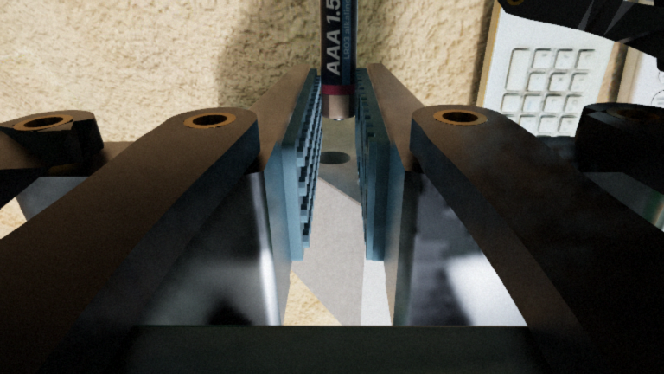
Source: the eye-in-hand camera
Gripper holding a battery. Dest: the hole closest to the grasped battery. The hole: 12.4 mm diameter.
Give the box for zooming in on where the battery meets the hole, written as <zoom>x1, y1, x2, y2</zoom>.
<zoom>210, 0, 490, 280</zoom>
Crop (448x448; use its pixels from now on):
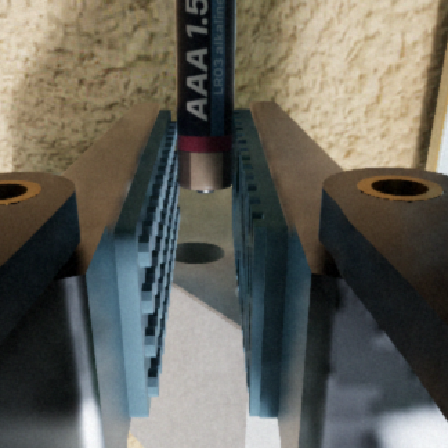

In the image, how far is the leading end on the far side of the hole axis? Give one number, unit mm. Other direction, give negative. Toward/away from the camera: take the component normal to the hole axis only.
-7

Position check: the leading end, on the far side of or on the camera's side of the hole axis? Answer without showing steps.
Camera's side

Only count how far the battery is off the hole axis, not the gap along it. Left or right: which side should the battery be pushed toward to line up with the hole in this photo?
left

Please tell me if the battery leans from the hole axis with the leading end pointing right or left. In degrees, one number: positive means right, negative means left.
1

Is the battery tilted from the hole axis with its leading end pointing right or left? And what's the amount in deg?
Right, 1°

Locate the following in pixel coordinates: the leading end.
[205, 192]

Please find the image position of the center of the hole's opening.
[195, 252]

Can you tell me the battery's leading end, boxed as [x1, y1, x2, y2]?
[178, 186, 232, 197]

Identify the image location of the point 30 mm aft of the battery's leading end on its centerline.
[205, 13]

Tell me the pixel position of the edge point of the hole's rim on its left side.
[165, 252]

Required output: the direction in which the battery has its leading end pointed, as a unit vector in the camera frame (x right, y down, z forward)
[0.00, 0.93, 0.36]

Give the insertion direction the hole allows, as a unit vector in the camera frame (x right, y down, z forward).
[-0.01, 0.90, 0.43]

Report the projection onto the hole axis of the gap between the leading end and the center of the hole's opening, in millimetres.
15 mm

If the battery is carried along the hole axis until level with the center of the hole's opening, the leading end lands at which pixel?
[203, 266]

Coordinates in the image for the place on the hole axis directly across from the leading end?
[195, 182]
